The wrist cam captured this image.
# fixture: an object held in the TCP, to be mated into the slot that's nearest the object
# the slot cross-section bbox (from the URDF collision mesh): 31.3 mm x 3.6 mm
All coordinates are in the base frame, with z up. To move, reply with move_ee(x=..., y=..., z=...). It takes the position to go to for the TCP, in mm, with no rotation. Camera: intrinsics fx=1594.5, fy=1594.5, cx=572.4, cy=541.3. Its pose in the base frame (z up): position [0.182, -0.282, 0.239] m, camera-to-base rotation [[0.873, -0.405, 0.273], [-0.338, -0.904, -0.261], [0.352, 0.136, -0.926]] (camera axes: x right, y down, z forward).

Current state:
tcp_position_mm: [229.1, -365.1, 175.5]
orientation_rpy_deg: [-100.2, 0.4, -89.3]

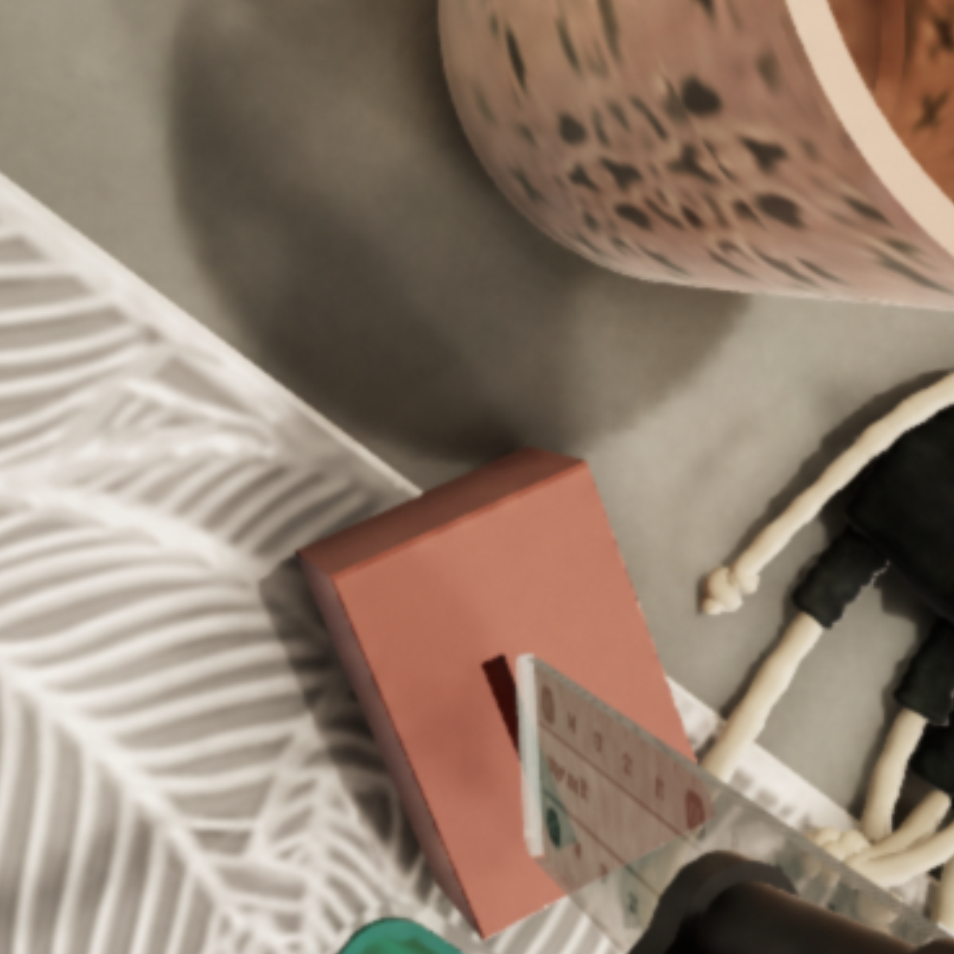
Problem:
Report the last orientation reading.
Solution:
[-100.2, 0.4, -89.3]

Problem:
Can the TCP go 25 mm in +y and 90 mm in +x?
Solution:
move_ee(x=319.1, y=-340.1, z=175.5)

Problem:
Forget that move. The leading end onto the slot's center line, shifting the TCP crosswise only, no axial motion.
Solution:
move_ee(x=230.1, y=-366.9, z=175.5)
